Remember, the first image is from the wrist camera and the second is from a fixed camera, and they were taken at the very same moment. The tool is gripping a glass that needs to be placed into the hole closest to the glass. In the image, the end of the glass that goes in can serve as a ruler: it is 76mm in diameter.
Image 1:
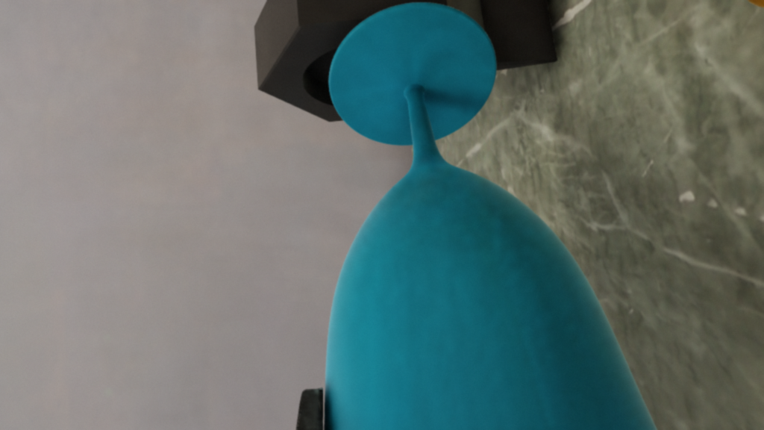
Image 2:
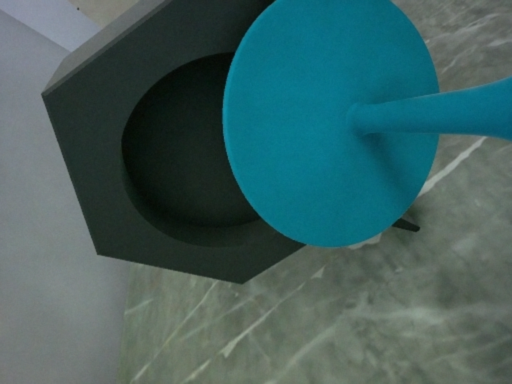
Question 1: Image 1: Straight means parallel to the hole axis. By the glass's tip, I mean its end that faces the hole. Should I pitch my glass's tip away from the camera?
No.
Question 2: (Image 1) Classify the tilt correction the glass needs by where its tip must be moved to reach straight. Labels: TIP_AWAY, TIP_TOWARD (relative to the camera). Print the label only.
TIP_TOWARD
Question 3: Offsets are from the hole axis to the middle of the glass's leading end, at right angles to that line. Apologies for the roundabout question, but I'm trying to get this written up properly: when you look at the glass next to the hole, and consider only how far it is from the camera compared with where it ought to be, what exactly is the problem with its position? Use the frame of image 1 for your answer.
It's too close to the camera
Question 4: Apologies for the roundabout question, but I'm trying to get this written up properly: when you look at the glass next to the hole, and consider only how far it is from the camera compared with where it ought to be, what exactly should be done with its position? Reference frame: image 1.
Move it farther from the camera
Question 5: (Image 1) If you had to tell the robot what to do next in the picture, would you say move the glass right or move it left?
I'd say move it left.
